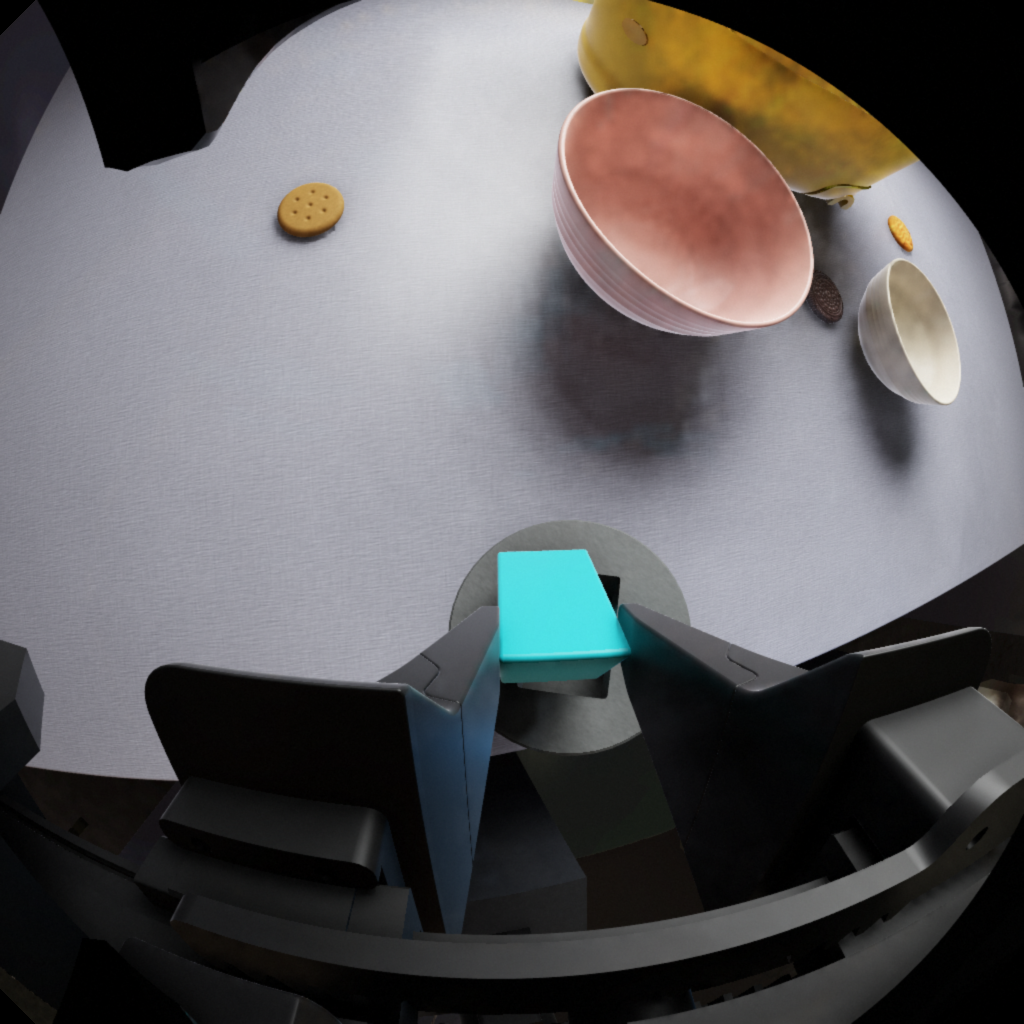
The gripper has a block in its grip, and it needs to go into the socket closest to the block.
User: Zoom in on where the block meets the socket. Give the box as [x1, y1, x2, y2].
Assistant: [440, 480, 730, 770]
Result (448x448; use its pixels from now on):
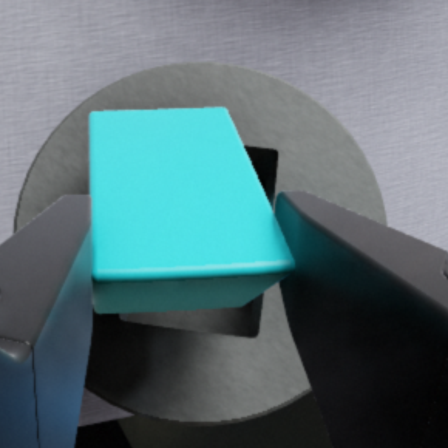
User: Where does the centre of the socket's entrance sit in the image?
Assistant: (202, 233)
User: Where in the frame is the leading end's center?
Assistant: (164, 208)
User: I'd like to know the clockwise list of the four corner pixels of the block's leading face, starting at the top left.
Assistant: (88, 113), (226, 109), (244, 307), (93, 314)
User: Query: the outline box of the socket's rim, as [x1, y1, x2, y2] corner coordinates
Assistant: [118, 133, 278, 338]
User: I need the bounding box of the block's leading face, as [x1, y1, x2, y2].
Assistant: [88, 109, 244, 314]
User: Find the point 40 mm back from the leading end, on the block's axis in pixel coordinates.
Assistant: (184, 135)
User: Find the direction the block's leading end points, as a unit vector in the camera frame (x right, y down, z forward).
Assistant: [-0.01, 0.46, 0.89]
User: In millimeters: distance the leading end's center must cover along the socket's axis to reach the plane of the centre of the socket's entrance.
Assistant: Can't tell exactly from nearly end-on: probably 4 to 21 mm. A side view would settle it.
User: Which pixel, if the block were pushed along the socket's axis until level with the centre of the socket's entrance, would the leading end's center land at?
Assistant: (164, 225)
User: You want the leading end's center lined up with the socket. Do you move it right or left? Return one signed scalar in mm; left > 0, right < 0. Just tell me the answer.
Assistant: -8.0
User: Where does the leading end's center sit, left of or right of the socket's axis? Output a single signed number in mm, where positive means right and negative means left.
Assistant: -8.0
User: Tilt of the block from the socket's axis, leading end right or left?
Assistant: Left
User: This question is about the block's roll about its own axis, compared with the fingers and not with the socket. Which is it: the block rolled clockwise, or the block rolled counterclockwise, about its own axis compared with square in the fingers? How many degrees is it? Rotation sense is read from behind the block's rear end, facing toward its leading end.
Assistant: Counterclockwise, 1°
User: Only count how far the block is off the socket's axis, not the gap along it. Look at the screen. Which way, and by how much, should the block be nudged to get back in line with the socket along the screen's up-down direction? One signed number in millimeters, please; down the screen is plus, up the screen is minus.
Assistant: +2.0 mm
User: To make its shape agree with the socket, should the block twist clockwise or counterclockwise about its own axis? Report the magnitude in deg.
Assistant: Clockwise, 12°
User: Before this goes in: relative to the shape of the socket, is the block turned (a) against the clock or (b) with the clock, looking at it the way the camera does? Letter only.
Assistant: a
